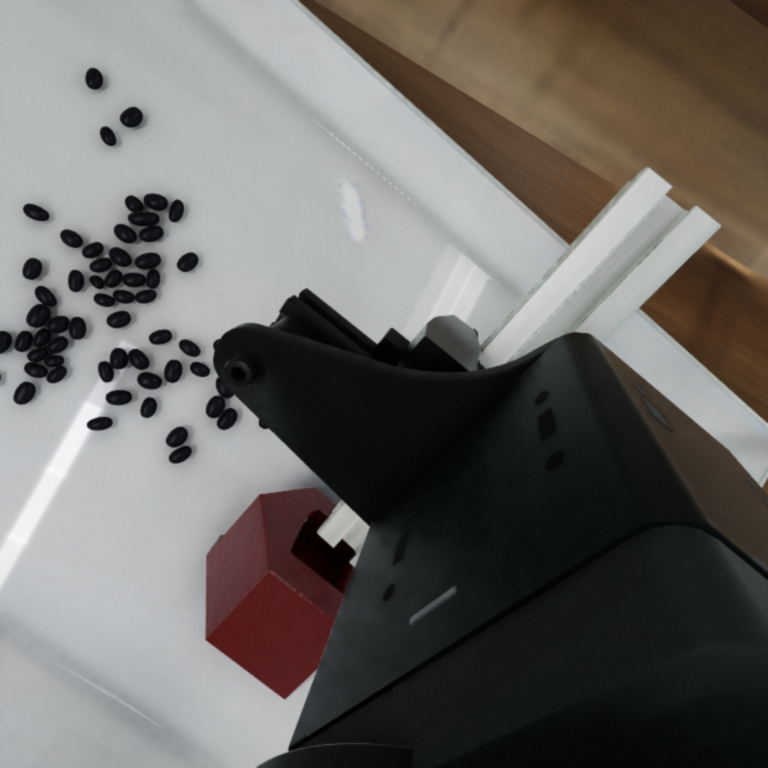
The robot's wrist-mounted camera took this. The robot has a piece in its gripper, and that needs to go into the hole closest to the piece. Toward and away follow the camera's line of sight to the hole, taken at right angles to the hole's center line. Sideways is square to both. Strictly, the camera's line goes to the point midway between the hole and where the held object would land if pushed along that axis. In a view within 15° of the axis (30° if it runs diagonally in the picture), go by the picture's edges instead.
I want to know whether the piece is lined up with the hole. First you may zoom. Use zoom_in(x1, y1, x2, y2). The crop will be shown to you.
zoom_in(200, 470, 420, 690)
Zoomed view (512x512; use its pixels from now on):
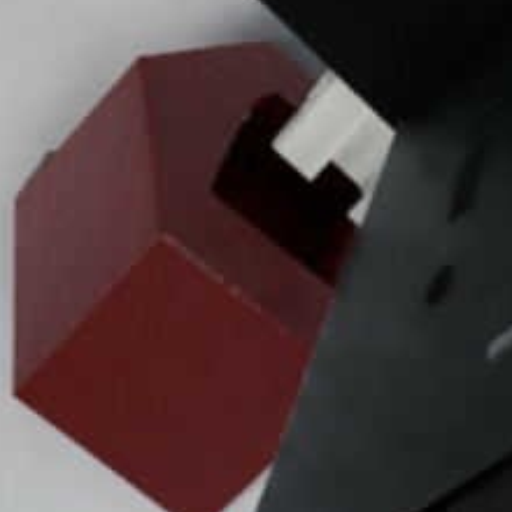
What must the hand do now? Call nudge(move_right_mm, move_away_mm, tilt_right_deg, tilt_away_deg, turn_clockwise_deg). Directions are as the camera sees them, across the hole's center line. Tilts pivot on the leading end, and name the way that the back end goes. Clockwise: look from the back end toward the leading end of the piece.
nudge(-2.5, 2.2, 1, 5, -8)
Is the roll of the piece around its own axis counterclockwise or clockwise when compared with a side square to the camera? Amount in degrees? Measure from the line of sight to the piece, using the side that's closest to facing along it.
Counterclockwise, 7°
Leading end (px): (358, 153)
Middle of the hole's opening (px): (304, 183)
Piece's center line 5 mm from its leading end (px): (380, 130)
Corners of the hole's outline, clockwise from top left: (262, 80), (381, 177), (353, 305), (209, 190)
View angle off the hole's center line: 58°
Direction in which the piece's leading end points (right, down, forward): [-0.61, 0.73, 0.31]
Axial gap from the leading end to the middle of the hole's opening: 0.011 m
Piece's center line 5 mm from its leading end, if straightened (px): (382, 129)
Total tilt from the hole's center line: 5°
